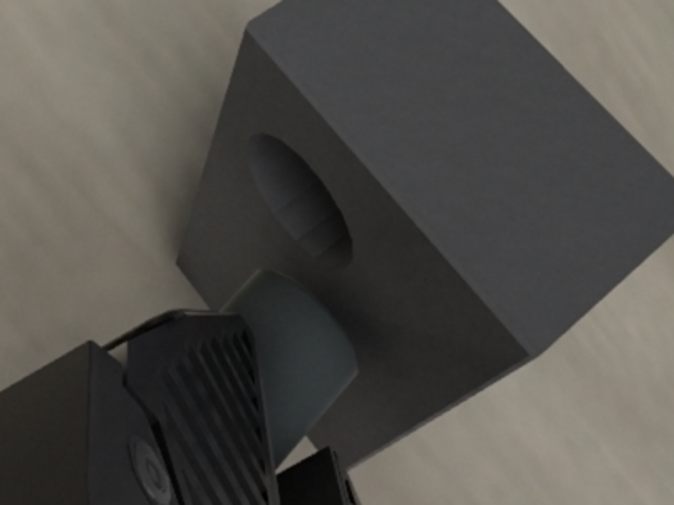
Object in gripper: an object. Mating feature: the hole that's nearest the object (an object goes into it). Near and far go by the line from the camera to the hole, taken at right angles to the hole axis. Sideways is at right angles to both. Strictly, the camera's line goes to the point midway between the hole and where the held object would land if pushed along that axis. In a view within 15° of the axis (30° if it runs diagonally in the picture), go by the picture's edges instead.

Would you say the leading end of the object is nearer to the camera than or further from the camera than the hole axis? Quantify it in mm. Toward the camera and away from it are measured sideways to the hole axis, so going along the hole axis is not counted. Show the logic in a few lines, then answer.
Leading end at (309, 318), hole at (297, 201)
Gap along the axis ≈ 3.6 mm
Pushed straight in, it lands at (330, 302)
Its miss has a component of 34.8 px further from the camera
Scale that way ≈ 2.82 px/mm
Offset = 34.8 / 2.82 = 12.3 mm
Answer: 12.3 mm further

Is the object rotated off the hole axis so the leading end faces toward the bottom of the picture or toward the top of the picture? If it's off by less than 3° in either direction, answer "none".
Up

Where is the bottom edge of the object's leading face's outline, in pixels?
(359, 373)

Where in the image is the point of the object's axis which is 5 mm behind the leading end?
(283, 345)

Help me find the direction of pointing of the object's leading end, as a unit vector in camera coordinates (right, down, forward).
[0.72, -0.58, 0.39]

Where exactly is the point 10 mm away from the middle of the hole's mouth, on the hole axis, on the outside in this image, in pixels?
(235, 246)
